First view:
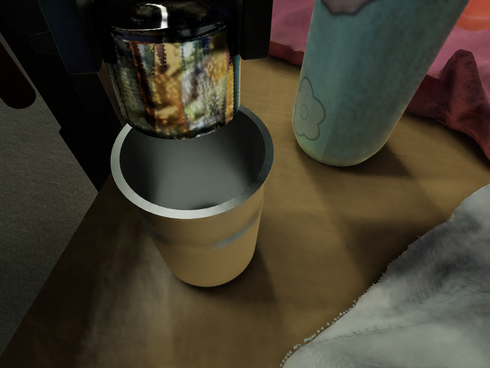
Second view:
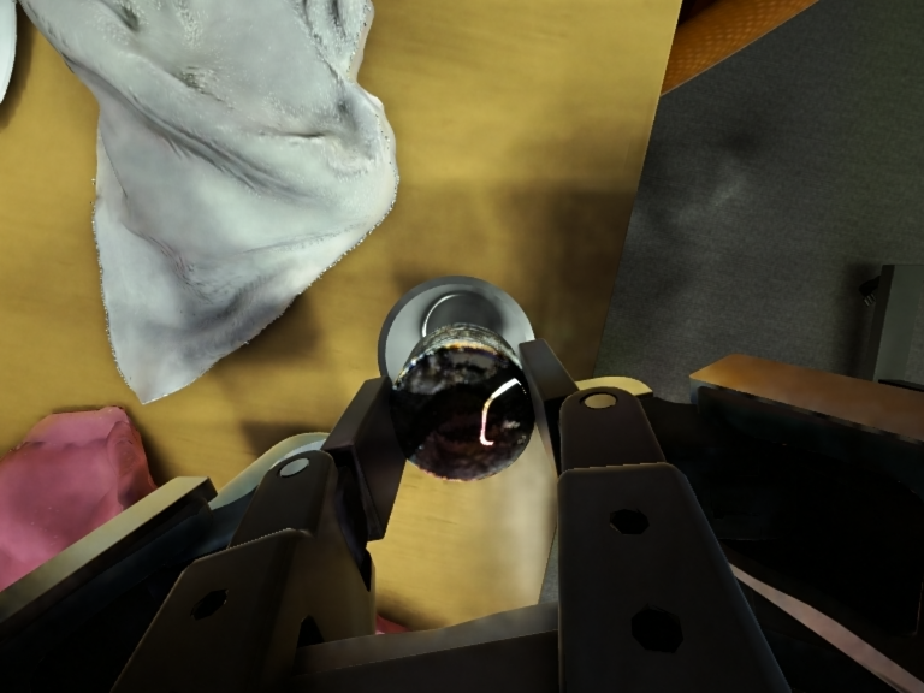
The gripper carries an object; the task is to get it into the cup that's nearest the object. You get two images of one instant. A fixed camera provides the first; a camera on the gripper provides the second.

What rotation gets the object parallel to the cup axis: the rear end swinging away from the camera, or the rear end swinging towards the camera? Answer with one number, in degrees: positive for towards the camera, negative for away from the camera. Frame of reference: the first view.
+6
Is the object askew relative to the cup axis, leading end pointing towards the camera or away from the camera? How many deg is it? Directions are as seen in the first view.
Towards, 6 deg
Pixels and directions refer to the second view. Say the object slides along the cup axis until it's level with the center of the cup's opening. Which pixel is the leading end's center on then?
(463, 368)
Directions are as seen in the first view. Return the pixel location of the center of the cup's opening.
(193, 148)
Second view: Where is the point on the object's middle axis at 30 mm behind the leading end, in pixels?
(462, 419)
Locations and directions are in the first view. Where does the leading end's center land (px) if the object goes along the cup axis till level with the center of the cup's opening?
(188, 138)
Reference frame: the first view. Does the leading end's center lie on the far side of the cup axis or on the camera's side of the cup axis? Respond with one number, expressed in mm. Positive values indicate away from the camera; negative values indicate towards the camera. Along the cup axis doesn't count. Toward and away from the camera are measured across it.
+5.3
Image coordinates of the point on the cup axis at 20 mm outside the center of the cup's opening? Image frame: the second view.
(454, 366)
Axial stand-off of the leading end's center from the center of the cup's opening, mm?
16.9 mm
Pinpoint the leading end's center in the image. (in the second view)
(462, 379)
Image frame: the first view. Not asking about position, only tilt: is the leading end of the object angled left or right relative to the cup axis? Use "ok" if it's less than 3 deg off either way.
ok
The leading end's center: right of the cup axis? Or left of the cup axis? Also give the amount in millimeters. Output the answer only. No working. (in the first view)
Left, 1.1 mm
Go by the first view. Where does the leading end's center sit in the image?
(182, 102)
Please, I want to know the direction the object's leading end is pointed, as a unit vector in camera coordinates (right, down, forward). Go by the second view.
[0.00, -0.25, 0.97]
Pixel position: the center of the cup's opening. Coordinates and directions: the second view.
(456, 355)
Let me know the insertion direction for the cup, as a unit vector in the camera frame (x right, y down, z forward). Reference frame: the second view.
[0.02, -0.15, 0.99]
